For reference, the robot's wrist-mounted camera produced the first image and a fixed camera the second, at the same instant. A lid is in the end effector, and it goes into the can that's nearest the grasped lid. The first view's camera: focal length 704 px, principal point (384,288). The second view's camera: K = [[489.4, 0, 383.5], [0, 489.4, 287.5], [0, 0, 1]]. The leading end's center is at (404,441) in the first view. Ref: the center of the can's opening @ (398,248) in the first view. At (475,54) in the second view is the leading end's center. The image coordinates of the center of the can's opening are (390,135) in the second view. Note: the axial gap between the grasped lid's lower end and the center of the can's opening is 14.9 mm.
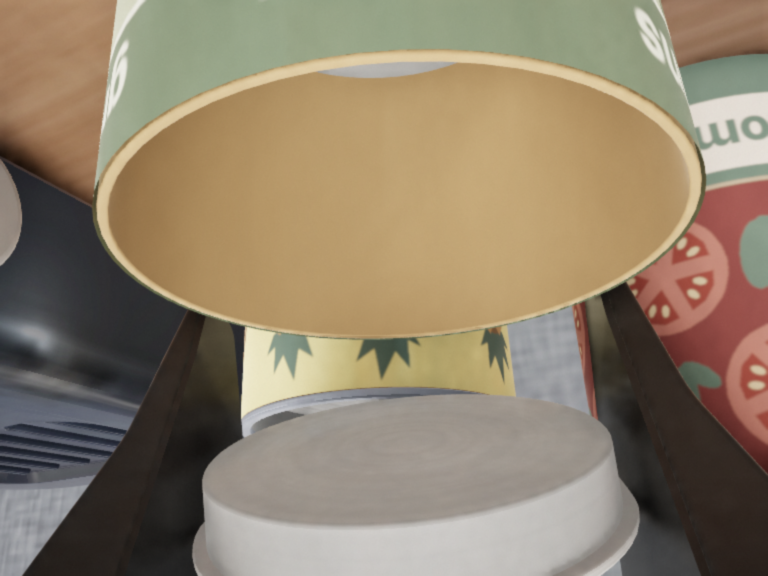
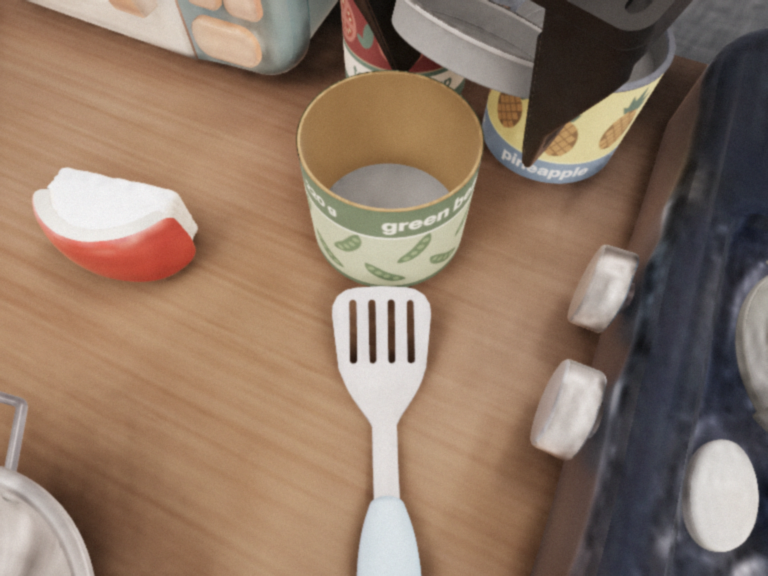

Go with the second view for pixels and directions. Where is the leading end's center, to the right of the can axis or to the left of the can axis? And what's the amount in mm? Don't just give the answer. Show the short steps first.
Leading end at (475,54), can at (390,135)
Gap along the axis ≈ 14.9 mm
Pushed straight in, it lands at (467,90)
Its miss has a component of 71.3 px to the right
Scale that way ≈ 2.9 px/mm
Offset = 71.3 / 2.9 = 24.6 mm
So: 24.6 mm right
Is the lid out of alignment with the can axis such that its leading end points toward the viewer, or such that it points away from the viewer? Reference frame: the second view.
toward
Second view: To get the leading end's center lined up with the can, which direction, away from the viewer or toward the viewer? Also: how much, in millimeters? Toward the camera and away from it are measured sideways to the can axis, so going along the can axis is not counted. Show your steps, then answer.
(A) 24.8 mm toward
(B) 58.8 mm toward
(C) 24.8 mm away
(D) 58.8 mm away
The second view: leading end at (475,54), can at (390,135)
The first view: leading end at (404,441), can at (398,248)
Let g be the gap along the axis, d the offset away from the second view's camera, and s the offset to the right in the second view
s ≈ 24.6 mm
In the second view it looks 26.2 mm out along the axis: 0.7 g + 0.71 d - 0.07 s = 26.2
In the first view it looks -0.6 mm across the axis (right is positive): 0.69 d - 0.72 s = -0.6
Solving: g = 14.7 mm, d = 24.8 mm
So: A
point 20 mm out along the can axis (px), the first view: (407,428)
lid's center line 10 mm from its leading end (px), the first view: (411,507)
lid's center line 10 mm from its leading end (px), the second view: (489,22)
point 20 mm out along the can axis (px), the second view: (391,86)
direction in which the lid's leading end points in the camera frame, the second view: [-0.33, 0.69, 0.65]
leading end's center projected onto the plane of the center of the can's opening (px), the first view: (399,345)
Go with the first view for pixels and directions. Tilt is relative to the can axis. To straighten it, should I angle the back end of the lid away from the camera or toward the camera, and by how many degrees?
Toward the camera, 27 degrees
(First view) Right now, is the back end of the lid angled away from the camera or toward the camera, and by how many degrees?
Away from the camera, 27 degrees
